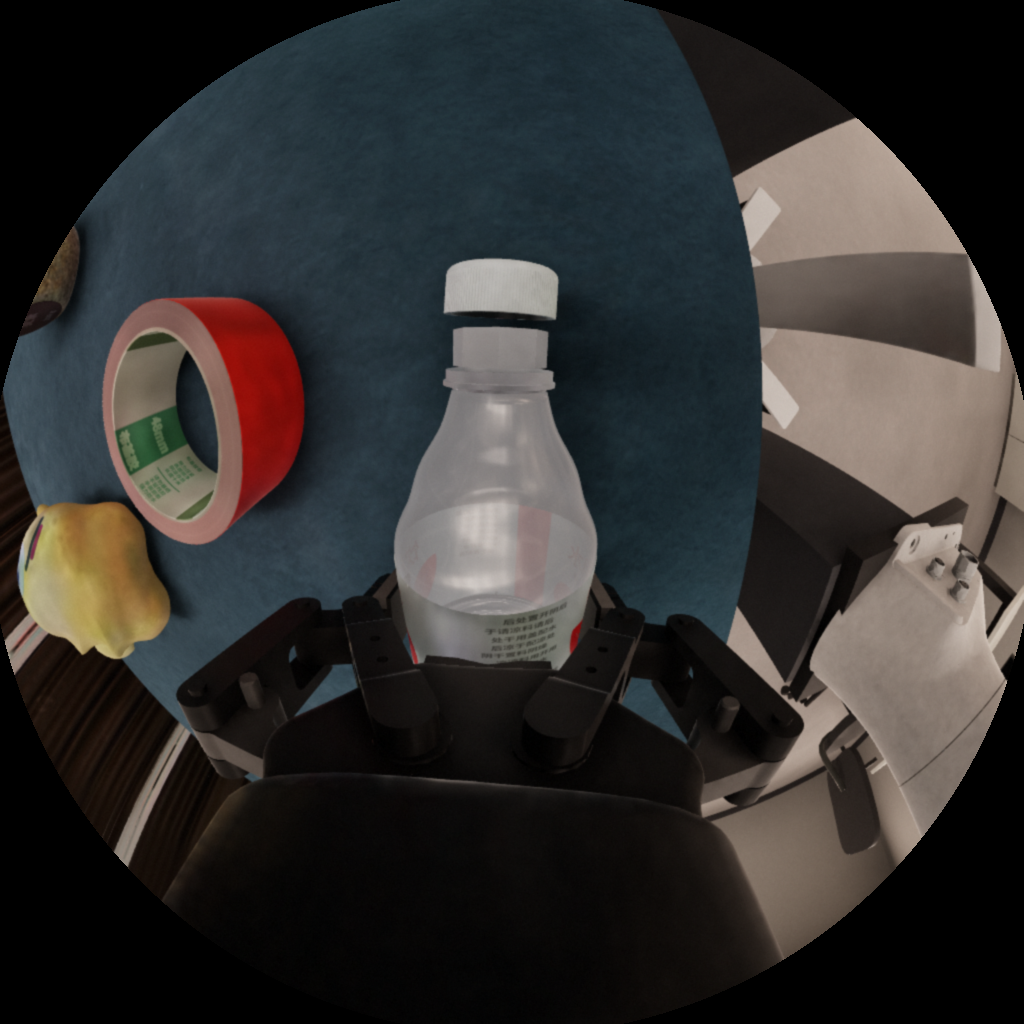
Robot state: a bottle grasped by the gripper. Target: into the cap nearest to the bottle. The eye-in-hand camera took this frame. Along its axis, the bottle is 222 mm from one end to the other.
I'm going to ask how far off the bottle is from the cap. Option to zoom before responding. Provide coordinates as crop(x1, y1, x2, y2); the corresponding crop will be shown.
crop(330, 250, 670, 590)
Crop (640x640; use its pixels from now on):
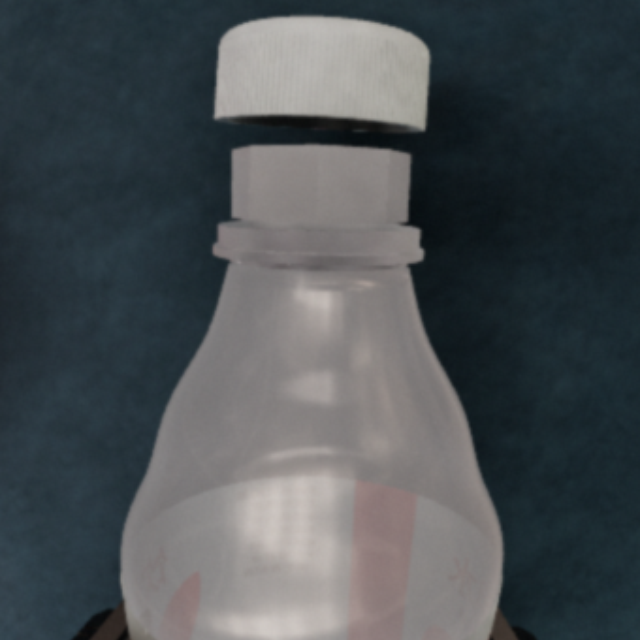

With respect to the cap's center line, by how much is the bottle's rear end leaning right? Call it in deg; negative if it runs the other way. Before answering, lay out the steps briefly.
Leading end at (321, 149)
50 mm back along its center line: (312, 457)
If it were straight, that would be at (305, 454)
The difference has a component of 7.3 px right
At about 5.93 px/mm, that's 7.3 / 5.93 = 1.2 mm
Its rear end leans asin(1.2 / 50) = 1° that way, so its leading end points left
So: 1

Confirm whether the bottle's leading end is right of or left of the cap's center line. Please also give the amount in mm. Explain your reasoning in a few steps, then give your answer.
Leading end at (321, 149), cap at (319, 123)
Gap along the axis ≈ 4.2 mm
Pushed straight in, it lands at (323, 122)
Its miss has a component of 3.4 px right
Scale that way ≈ 6.71 px/mm
Offset = 3.4 / 6.71 = 0.5 mm
So: right, 0.5 mm

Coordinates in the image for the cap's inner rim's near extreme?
(319, 116)

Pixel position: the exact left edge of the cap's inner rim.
(227, 120)

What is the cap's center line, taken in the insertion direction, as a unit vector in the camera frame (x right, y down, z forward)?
[0.06, -0.89, -0.46]

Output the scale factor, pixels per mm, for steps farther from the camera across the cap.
0.4

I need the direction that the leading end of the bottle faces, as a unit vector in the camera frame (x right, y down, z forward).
[0.04, -0.90, -0.44]

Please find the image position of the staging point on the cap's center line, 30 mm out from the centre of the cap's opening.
(309, 310)
